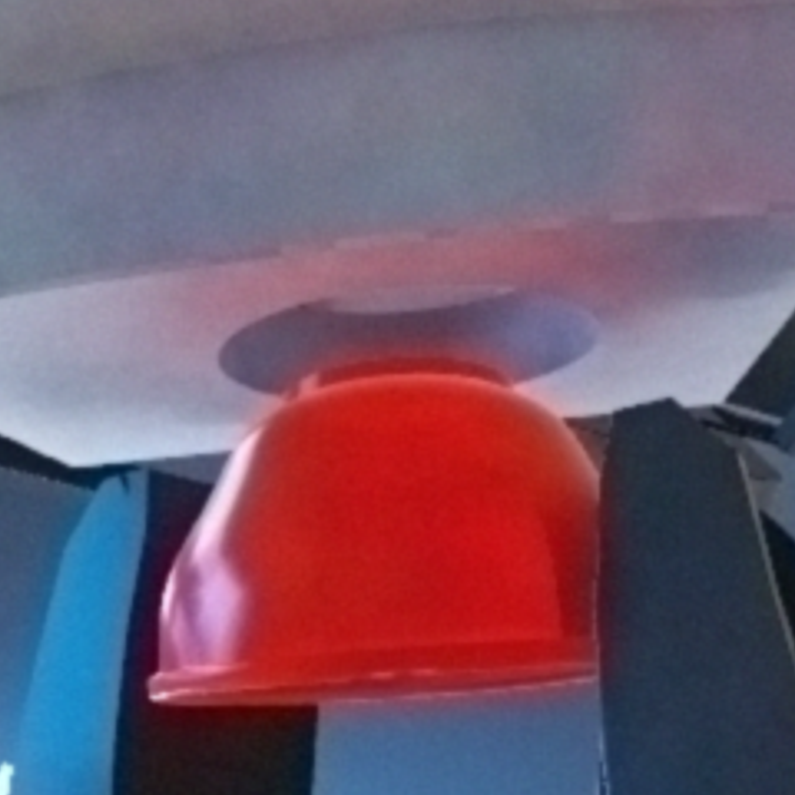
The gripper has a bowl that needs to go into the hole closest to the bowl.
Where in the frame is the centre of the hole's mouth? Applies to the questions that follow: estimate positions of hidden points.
(409, 353)
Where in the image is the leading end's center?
(398, 398)
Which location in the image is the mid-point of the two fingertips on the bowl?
(433, 508)
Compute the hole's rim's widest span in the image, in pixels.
383
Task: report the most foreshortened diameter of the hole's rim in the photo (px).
115
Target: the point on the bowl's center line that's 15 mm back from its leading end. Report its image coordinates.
(408, 556)
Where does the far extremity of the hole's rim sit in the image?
(412, 401)
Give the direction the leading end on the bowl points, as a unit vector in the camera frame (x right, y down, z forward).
[-0.08, -0.97, 0.24]
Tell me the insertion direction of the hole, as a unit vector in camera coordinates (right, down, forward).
[-0.09, -0.98, 0.17]
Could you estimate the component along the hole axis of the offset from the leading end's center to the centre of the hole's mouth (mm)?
6.4
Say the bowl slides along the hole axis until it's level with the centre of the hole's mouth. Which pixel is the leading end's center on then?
(393, 334)
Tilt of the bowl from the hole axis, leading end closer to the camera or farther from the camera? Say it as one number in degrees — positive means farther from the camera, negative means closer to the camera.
4
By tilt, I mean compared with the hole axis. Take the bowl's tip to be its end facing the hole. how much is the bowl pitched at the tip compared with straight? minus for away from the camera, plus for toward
-4°
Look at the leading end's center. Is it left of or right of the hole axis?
Left
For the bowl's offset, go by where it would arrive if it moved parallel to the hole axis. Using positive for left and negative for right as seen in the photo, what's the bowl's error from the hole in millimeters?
+1.5 mm
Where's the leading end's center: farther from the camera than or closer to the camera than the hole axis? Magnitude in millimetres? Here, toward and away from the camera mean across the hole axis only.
6.8 mm closer
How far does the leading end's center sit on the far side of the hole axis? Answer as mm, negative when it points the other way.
-6.8
